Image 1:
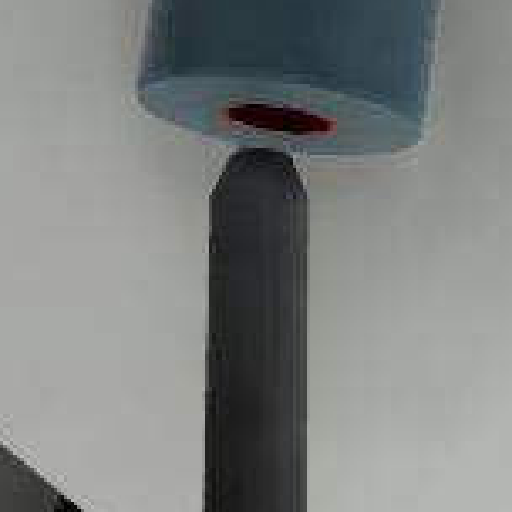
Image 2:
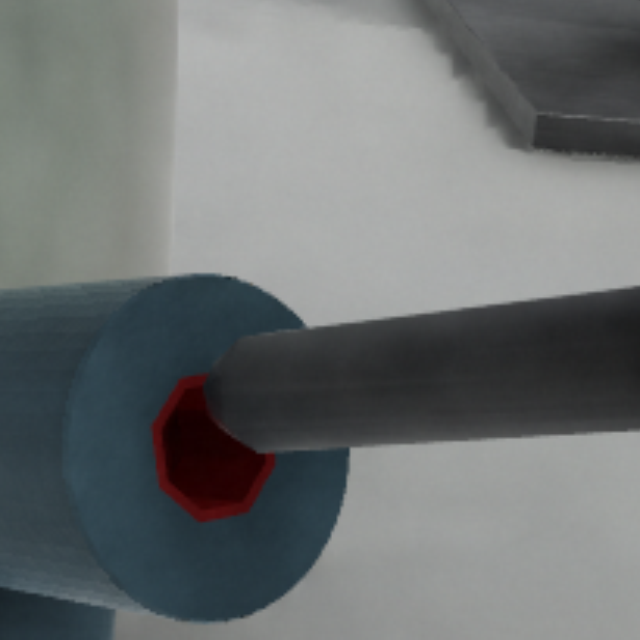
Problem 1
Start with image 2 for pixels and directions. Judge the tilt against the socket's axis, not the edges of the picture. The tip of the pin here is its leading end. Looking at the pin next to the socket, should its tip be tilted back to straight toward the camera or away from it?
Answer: Its tip should be tilted back away from the camera.
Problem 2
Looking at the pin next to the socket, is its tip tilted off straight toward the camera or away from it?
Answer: Its tip is tilted off toward the camera.
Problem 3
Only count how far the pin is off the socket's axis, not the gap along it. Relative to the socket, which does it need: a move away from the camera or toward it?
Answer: away
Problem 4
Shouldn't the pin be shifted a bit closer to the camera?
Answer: No
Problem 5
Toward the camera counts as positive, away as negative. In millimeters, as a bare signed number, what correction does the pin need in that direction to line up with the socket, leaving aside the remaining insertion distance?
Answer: -1.5
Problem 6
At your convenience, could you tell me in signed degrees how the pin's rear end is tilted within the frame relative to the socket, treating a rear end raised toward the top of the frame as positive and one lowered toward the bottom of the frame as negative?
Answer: +4°
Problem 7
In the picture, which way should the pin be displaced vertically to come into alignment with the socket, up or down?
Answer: Down
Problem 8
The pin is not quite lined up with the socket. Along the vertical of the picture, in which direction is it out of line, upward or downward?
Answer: Upward
